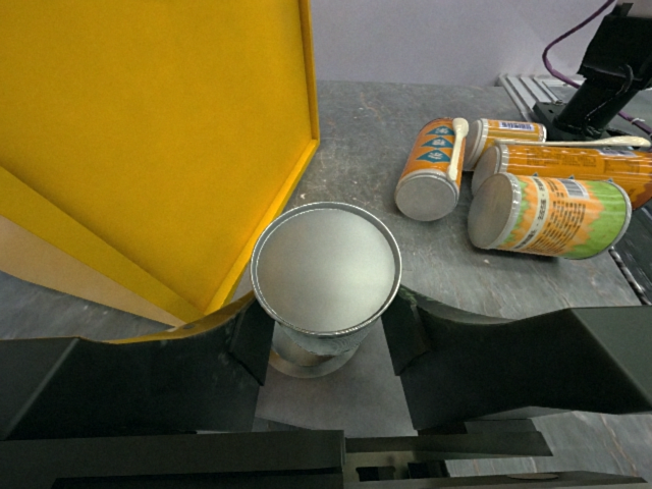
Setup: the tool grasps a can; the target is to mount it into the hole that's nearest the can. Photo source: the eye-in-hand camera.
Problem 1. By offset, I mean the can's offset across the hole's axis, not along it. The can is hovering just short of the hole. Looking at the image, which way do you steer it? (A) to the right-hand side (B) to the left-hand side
B
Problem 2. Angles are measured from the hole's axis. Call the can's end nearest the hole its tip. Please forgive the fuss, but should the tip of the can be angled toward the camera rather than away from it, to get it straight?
Yes
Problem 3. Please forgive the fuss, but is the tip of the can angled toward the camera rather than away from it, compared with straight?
No
